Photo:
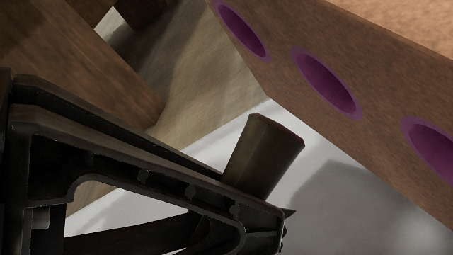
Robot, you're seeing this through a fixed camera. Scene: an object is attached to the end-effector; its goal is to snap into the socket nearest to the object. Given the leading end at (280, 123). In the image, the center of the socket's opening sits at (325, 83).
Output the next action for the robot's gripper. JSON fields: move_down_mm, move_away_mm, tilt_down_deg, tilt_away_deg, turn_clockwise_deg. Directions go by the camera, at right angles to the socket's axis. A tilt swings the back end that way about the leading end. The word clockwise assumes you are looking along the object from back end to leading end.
{"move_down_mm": 0.5, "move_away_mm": 0.3, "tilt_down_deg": -16, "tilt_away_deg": -8, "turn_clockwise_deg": 0}

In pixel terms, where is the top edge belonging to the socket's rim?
(296, 54)

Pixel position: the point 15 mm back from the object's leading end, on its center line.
(254, 169)

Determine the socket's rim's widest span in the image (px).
83

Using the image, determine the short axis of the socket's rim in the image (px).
23

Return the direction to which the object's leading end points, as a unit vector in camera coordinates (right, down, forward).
[0.50, -0.86, -0.03]

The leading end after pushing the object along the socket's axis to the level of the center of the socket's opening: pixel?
(324, 82)

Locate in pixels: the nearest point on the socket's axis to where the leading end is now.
(282, 125)
